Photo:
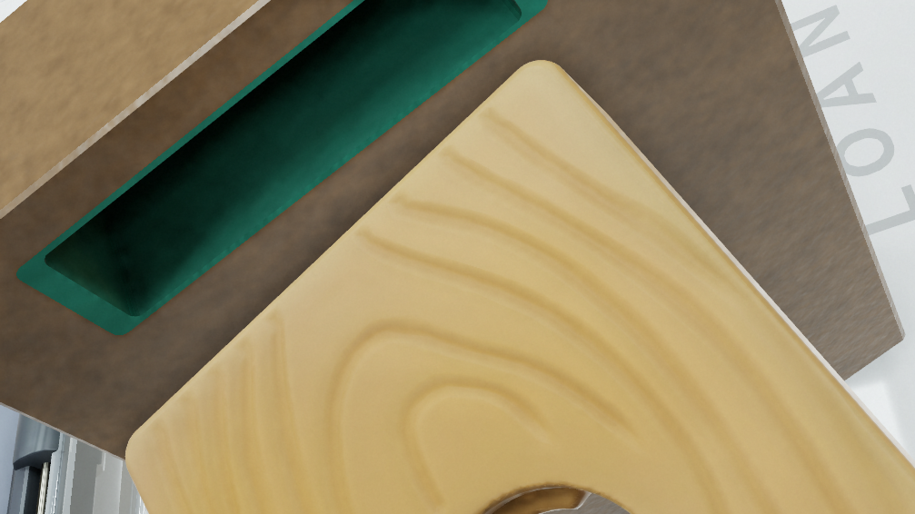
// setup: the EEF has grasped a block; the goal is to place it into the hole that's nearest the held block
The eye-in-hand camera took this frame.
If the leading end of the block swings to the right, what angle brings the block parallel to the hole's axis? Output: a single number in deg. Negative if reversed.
6
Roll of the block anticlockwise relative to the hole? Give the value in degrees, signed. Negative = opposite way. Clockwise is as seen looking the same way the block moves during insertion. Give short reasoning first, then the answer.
Across its leading end, its midline runs from (159, 450) to (565, 71)
Matched to the hole, that would run from (136, 447) to (577, 86)
So it's rolled about 7° anticlockwise
=> 7
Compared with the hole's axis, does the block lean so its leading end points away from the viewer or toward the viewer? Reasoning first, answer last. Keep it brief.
If it were straight, the block would be seen about 47° from end-on
It's seen about 61° from end-on
Its tail end leans 61 - 47 = 14° away from the viewer, so its leading end points toward the viewer
=> Toward
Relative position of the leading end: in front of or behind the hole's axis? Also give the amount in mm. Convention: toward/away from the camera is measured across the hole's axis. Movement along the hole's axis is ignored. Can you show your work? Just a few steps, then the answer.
Leading end at (351, 271), hole at (286, 136)
Gap along the axis ≈ 16.0 mm
Pushed straight in, it lands at (284, 136)
Its miss has a component of 1.2 px toward the viewer
Scale that way ≈ 10.07 px/mm
Offset = 1.2 / 10.07 = 0.1 mm
=> 0.1 mm in front
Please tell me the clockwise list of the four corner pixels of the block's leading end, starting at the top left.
(112, 447), (537, 43), (590, 96), (202, 454)
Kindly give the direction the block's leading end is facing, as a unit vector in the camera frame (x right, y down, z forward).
[-0.53, -0.72, 0.44]
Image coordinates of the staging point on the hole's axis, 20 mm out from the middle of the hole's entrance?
(374, 312)
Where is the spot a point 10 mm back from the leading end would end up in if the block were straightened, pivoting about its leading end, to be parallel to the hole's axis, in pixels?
(403, 378)
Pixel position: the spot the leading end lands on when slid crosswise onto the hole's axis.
(354, 271)
